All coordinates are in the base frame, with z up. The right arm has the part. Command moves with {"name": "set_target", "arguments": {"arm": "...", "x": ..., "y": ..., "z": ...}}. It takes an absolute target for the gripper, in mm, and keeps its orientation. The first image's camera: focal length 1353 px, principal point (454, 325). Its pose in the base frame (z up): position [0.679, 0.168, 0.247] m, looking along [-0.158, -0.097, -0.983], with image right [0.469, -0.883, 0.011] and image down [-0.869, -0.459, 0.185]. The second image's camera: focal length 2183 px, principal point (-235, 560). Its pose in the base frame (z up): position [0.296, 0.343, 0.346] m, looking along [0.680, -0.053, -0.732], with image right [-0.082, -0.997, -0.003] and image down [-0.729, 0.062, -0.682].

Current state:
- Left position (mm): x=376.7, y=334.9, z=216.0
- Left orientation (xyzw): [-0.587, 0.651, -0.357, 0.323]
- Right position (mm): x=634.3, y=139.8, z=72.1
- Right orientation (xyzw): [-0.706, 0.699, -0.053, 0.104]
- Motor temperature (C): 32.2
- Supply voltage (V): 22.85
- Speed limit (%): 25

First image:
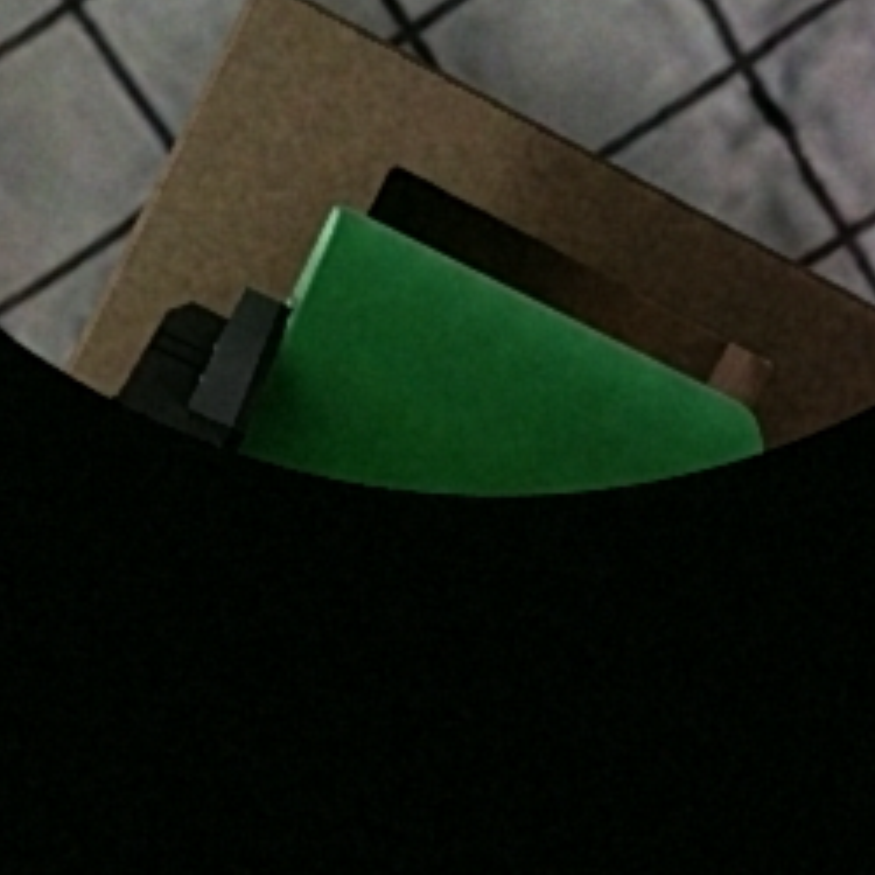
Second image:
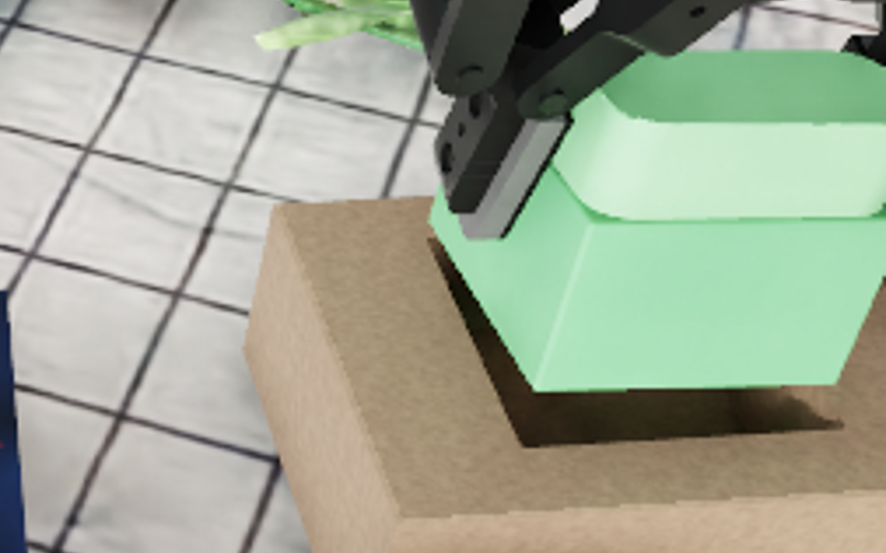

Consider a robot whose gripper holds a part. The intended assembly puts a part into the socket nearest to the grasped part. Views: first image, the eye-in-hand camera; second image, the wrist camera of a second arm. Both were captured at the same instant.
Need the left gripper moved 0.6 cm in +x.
{"name": "set_target", "arguments": {"arm": "left", "x": 382.7, "y": 334.9, "z": 216.0}}
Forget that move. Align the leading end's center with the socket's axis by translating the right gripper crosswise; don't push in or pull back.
{"name": "set_target", "arguments": {"arm": "right", "x": 639.3, "y": 133.5, "z": 72.1}}
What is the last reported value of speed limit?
25%
